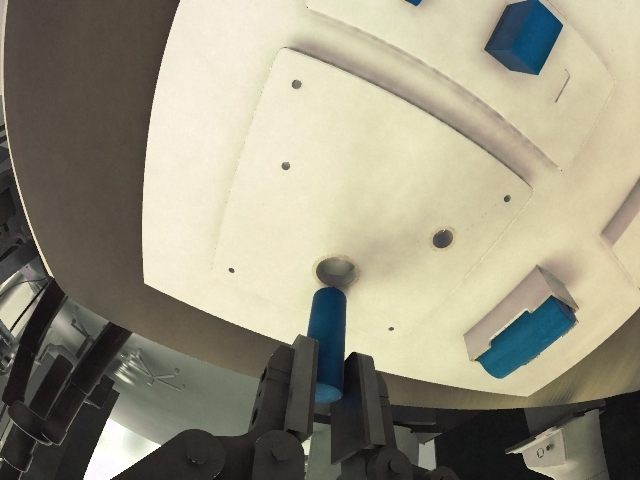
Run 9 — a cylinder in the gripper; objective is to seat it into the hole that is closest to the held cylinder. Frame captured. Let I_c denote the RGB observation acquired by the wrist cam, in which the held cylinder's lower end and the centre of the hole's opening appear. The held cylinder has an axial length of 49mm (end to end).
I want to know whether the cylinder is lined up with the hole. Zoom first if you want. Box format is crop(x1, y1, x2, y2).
crop(220, 220, 430, 430)
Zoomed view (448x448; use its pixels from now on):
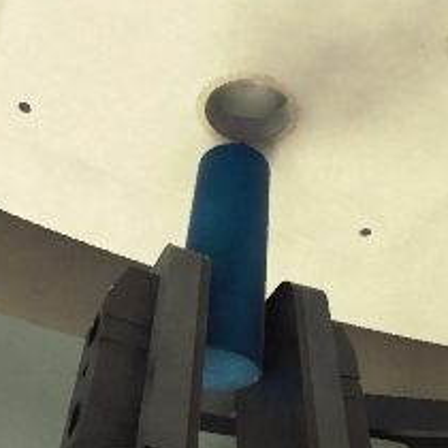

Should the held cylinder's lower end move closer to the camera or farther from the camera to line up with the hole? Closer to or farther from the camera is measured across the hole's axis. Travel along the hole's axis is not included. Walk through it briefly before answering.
Leading end at (234, 169), hole at (247, 113)
Gap along the axis ≈ 5.7 mm
Pushed straight in, it lands at (236, 150)
Its miss has a component of 38.3 px farther from the camera
Scale that way ≈ 3.31 px/mm
Offset = 38.3 / 3.31 = 11.6 mm
Final answer: closer

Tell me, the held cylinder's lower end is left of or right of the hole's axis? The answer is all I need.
left

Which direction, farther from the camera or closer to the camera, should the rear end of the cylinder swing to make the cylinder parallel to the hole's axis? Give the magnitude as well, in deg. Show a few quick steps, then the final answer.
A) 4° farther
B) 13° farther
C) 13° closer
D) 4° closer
If it were straight, the cylinder would be seen about 47° from end-on
It's seen about 43° from end-on
Its rear end leans 47 - 43 = 4° closer to the camera, so its leading end points farther from the camera
Final answer: A

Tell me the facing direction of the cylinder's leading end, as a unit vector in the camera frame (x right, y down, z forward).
[0.09, -0.51, 0.85]

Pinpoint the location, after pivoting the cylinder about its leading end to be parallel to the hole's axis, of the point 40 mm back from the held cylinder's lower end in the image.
(215, 333)
